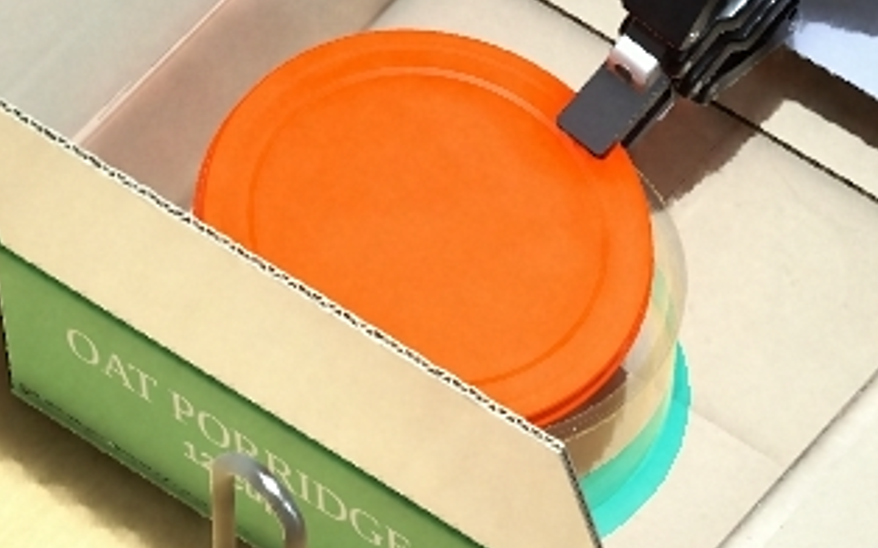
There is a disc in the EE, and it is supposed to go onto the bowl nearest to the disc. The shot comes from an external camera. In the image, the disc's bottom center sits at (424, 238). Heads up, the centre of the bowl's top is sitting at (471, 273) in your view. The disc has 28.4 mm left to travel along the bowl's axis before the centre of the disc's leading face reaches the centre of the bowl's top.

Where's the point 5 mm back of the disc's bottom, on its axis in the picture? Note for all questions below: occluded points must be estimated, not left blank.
(426, 231)
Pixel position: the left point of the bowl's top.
(257, 273)
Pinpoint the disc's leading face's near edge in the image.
(418, 445)
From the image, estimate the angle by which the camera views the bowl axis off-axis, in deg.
36.3°
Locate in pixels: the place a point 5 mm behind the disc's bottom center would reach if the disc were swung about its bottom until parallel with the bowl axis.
(424, 229)
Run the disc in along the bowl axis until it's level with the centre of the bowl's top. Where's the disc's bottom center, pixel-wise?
(424, 287)
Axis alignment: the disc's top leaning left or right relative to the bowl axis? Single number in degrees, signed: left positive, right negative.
-10.2
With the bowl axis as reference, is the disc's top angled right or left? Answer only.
right
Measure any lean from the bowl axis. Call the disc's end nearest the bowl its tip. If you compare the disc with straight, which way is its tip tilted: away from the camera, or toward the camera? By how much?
Away from the camera, 7.3 degrees
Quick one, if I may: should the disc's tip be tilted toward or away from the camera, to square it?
Toward
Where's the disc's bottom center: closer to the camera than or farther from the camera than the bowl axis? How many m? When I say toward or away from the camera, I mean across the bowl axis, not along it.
closer, 0.006 m
